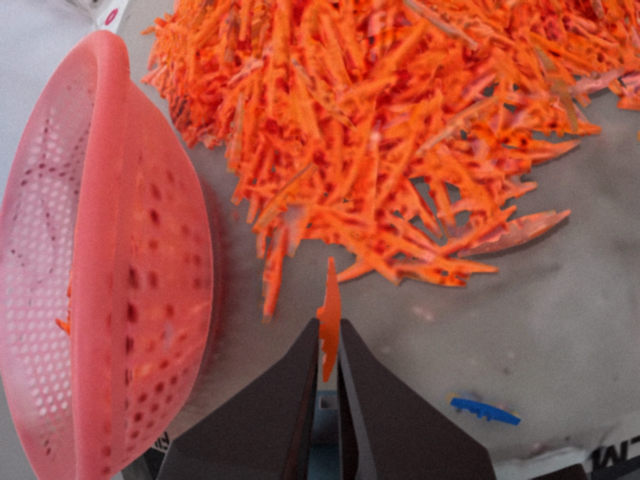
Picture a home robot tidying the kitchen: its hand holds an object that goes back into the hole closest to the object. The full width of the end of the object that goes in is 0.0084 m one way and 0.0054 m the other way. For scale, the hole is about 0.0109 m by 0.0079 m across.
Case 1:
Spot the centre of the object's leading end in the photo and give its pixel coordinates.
[325, 378]

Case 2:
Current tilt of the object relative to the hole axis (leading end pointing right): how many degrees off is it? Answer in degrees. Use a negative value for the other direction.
-4

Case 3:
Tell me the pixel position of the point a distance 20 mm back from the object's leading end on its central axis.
[328, 334]

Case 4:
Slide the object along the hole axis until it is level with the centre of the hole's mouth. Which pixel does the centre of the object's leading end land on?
[325, 402]

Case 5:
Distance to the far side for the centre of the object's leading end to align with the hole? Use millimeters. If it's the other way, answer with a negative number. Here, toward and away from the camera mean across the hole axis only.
0

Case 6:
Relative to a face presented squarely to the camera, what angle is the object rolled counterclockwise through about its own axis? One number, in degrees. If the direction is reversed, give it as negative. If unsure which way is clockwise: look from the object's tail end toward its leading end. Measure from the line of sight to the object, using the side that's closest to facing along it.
+2

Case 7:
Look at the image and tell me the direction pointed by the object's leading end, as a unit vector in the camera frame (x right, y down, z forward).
[-0.05, 0.98, 0.22]

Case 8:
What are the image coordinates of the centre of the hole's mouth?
[333, 402]

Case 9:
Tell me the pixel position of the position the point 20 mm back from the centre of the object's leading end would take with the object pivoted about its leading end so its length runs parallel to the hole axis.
[324, 333]

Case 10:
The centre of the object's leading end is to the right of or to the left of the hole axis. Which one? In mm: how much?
Left, 3 mm

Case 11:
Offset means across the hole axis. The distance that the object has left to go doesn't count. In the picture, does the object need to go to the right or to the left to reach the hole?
It needs to go to the right.
